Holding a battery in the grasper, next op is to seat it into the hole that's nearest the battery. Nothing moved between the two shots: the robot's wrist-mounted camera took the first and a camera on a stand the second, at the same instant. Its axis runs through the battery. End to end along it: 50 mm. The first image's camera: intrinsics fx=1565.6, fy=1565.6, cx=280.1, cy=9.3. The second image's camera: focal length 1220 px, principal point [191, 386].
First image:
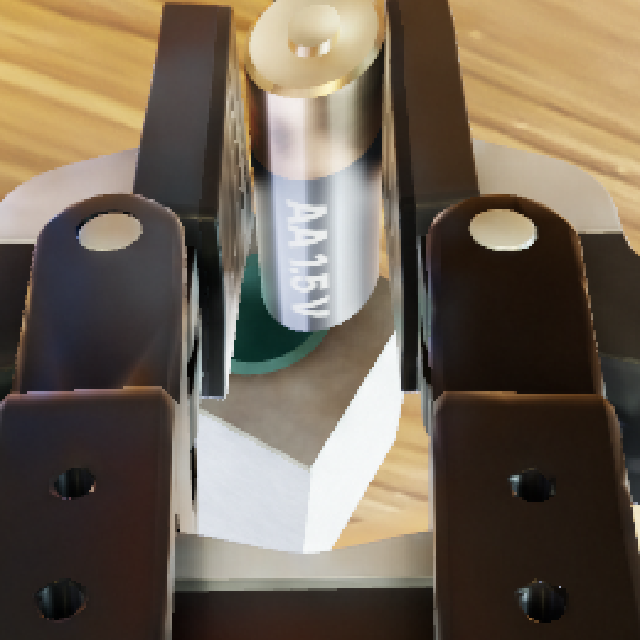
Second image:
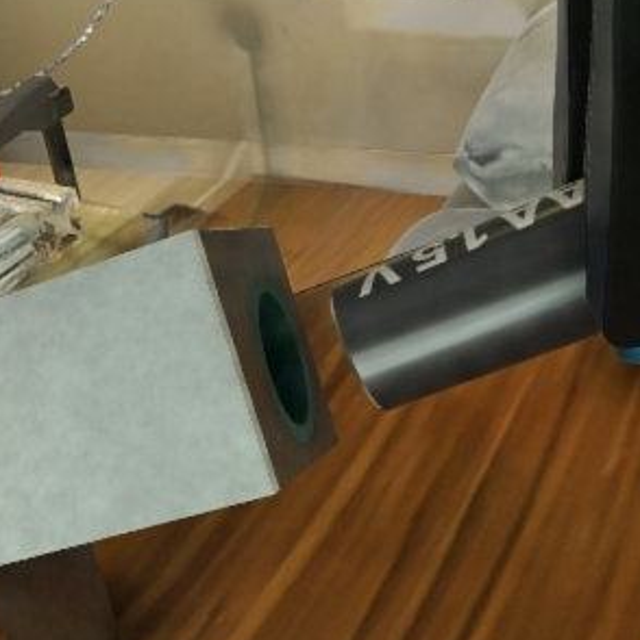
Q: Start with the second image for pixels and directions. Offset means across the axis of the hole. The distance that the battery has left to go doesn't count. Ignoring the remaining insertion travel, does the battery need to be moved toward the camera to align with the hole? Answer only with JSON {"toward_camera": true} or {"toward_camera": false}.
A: {"toward_camera": false}
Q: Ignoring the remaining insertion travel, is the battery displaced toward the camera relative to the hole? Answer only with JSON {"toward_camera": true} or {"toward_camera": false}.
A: {"toward_camera": true}
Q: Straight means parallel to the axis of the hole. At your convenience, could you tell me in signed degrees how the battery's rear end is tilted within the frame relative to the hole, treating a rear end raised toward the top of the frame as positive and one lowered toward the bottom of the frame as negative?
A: +5.5°
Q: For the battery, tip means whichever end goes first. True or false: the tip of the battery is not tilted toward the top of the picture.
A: True
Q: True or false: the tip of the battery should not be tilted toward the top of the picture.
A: False
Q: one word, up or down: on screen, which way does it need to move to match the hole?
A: up
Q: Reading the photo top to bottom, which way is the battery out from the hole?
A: Toward the bottom
